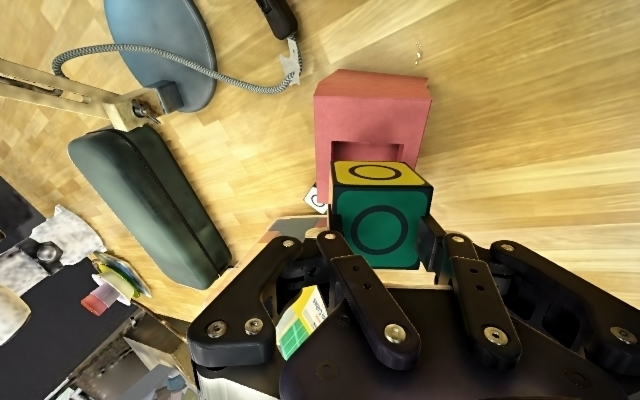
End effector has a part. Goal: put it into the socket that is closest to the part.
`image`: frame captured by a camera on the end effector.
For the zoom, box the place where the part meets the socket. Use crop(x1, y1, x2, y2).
crop(250, 100, 460, 310)
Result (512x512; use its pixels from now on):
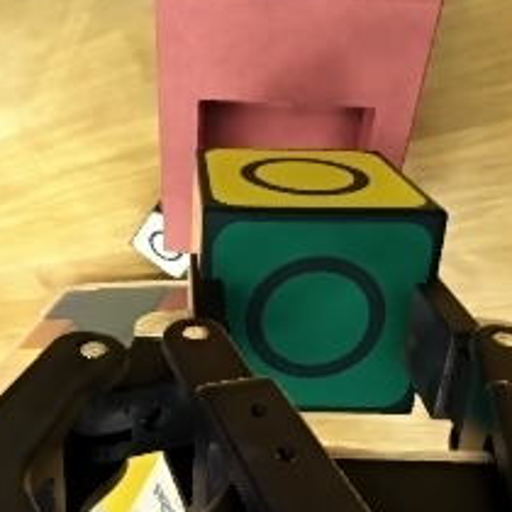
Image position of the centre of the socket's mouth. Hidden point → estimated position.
[278, 176]
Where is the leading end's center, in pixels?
[280, 233]
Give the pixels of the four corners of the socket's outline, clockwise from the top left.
[197, 99], [377, 107], [349, 243], [196, 233]
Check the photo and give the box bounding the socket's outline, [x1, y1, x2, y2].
[196, 99, 377, 243]
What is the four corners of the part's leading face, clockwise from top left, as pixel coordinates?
[194, 146], [380, 149], [358, 312], [189, 309]
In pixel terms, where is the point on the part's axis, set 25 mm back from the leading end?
[293, 266]
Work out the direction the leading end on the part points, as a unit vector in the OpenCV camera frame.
[0.01, -0.37, 0.93]
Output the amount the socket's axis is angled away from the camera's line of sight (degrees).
34.6°
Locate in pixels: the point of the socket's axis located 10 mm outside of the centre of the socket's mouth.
[278, 193]
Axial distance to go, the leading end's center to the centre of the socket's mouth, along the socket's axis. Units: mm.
28.9 mm
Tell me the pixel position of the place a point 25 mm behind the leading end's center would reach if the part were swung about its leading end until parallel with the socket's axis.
[279, 290]
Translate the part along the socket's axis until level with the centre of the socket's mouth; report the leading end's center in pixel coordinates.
[280, 179]
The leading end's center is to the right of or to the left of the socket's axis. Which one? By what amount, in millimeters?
Right, 0.8 mm
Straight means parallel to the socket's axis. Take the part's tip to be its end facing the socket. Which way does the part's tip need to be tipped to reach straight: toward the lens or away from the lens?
Toward the lens, by 18.3°.
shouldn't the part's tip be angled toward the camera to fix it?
yes
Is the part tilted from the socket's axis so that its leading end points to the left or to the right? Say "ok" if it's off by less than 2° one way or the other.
Left
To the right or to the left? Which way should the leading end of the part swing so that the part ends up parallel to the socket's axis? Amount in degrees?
Right, 8.4°
